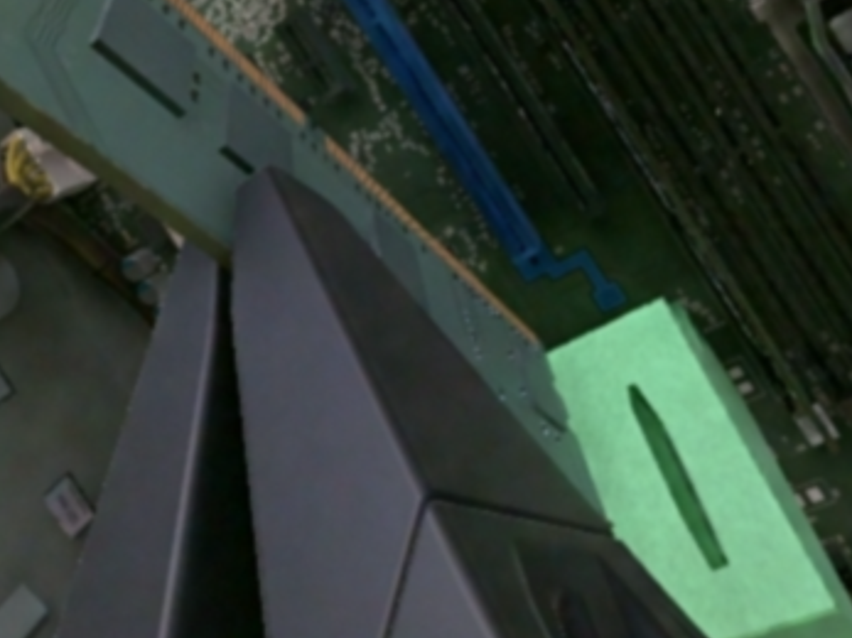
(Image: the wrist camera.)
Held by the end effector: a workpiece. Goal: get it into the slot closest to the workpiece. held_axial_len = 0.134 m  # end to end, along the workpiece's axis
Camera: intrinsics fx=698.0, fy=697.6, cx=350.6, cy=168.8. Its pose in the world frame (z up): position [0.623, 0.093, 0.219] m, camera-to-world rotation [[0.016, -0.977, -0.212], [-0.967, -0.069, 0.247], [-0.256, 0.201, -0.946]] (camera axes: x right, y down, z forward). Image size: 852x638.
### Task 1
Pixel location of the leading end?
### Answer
[570, 425]
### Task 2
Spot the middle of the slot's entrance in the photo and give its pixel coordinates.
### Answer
[671, 467]
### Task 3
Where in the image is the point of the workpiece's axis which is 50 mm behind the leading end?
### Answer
[381, 264]
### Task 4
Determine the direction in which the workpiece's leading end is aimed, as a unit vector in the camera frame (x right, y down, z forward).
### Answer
[0.61, 0.57, 0.55]
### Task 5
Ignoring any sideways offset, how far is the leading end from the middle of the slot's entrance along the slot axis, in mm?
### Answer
24.7 mm
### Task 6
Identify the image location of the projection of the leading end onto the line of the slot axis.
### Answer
[615, 413]
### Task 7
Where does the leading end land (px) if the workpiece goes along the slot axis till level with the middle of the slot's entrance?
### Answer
[630, 477]
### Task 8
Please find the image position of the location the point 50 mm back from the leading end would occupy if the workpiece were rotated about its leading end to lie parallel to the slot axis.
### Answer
[386, 266]
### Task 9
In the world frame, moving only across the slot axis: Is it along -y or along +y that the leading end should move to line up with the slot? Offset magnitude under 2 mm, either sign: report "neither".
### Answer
-y
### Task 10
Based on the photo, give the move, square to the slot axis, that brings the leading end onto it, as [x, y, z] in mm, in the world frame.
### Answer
[3.7, -6.1, 0.8]
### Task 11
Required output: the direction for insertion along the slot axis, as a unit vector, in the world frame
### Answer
[-0.67, -0.48, -0.57]
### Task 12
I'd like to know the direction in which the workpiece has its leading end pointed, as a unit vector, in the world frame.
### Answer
[-0.67, -0.49, -0.56]
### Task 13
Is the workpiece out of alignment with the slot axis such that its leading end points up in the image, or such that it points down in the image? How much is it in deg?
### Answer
down, 1 degree
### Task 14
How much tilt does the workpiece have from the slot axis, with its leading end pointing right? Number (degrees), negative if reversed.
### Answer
1
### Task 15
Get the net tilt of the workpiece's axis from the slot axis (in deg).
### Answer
1 degree
